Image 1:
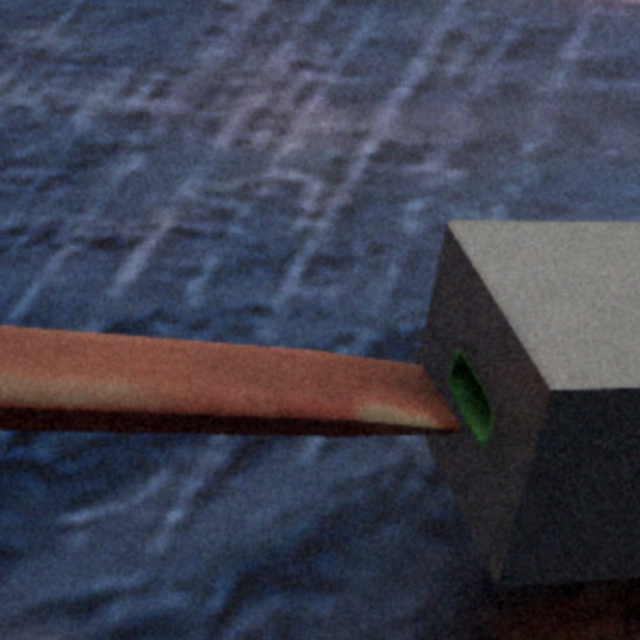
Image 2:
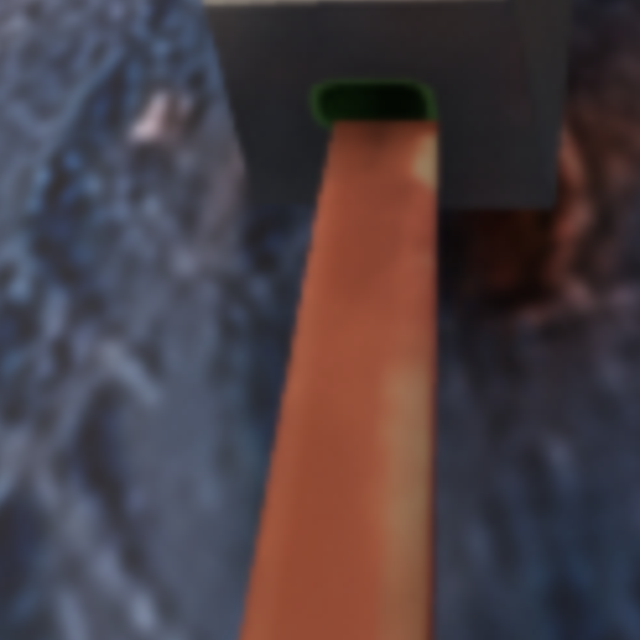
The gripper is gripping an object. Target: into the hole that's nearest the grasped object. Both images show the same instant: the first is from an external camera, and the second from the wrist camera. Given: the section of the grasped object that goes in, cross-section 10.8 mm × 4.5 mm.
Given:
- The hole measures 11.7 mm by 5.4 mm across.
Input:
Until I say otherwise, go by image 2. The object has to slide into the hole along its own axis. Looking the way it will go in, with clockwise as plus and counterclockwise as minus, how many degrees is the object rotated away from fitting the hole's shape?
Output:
+7°
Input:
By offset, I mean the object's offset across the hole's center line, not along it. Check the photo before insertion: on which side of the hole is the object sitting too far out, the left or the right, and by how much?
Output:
The right, 2 mm
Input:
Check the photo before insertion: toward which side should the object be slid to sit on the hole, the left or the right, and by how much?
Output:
The left, 2 mm
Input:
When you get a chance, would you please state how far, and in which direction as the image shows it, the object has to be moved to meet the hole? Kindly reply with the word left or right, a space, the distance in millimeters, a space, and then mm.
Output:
left 2 mm
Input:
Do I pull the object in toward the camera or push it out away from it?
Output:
Push it out away from the camera, 3 mm.
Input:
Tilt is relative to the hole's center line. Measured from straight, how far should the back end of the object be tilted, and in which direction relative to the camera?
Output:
15°, away from the camera
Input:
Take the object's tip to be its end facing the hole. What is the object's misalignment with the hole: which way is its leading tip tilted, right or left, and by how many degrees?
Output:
Left, 5 degrees
